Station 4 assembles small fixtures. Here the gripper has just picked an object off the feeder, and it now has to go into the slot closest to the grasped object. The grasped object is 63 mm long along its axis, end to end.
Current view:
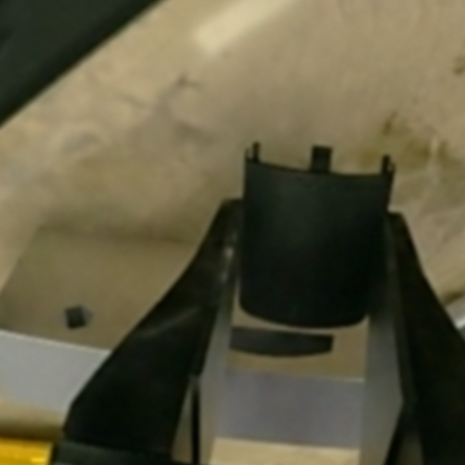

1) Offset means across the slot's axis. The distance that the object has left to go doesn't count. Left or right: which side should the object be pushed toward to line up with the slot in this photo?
left
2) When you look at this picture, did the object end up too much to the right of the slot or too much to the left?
right
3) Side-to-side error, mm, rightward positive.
9.5 mm
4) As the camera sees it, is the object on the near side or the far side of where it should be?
the near side
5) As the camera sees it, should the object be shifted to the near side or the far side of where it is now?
the far side
